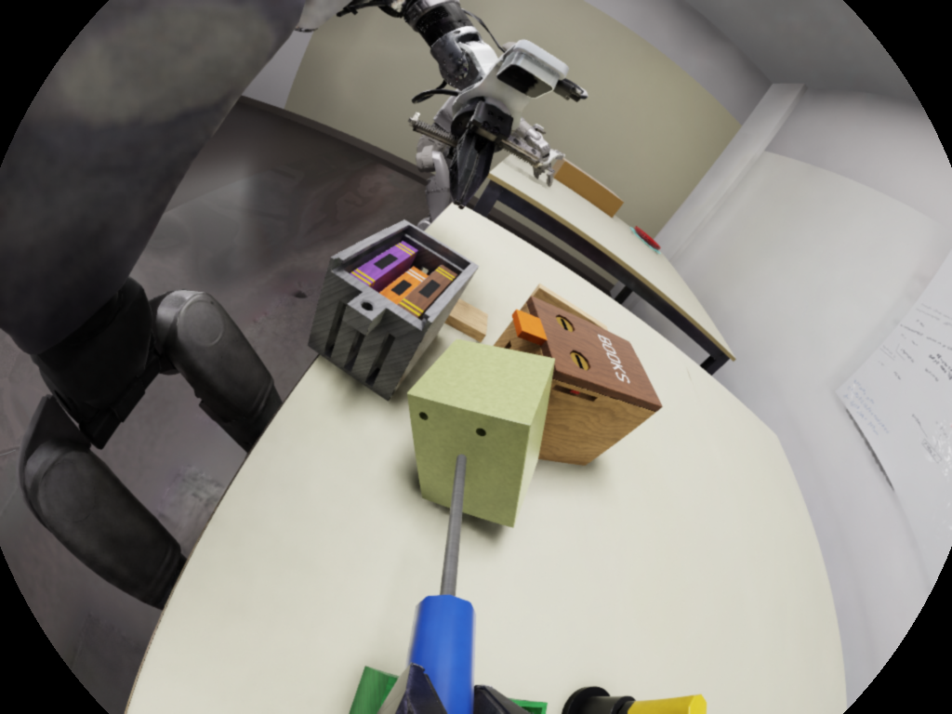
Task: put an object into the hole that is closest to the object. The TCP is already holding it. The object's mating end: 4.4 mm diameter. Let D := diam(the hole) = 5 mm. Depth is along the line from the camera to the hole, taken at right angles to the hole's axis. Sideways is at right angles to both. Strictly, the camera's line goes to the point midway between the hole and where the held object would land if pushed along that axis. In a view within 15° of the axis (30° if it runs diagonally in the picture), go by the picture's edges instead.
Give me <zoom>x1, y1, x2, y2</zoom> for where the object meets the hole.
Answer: <zoom>410, 420, 520, 530</zoom>
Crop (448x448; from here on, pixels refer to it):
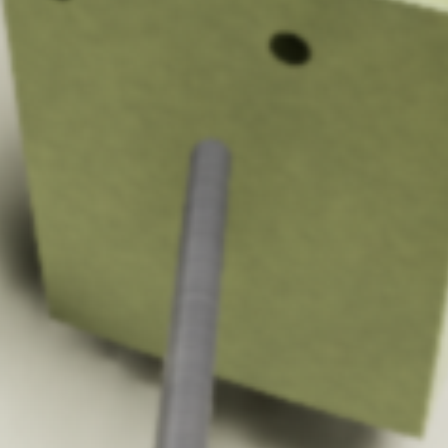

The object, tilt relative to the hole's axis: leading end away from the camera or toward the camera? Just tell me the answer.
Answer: Away

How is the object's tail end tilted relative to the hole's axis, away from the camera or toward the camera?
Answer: Toward

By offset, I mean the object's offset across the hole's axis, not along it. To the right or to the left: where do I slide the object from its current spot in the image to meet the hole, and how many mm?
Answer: To the right, 2.2 mm

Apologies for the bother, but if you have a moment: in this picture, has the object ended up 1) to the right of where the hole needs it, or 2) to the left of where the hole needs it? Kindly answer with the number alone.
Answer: 2

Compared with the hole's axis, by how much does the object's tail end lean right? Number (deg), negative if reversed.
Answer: +13

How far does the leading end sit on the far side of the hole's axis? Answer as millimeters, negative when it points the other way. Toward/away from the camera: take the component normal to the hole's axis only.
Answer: +2.8

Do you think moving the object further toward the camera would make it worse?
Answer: No

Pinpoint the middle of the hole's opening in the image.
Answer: (290, 49)

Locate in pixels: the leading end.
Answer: (211, 147)

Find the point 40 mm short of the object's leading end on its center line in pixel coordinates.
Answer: (185, 401)

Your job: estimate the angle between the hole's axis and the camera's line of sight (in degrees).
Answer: 47°

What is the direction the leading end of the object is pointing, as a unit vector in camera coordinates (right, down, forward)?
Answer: [0.02, -0.30, 0.95]

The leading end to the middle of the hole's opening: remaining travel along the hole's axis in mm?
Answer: 15.9 mm

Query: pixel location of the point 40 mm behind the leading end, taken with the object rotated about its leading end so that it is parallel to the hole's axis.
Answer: (42, 436)

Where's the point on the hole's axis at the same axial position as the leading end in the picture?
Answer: (237, 143)

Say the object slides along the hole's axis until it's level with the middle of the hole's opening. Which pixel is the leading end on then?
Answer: (265, 54)
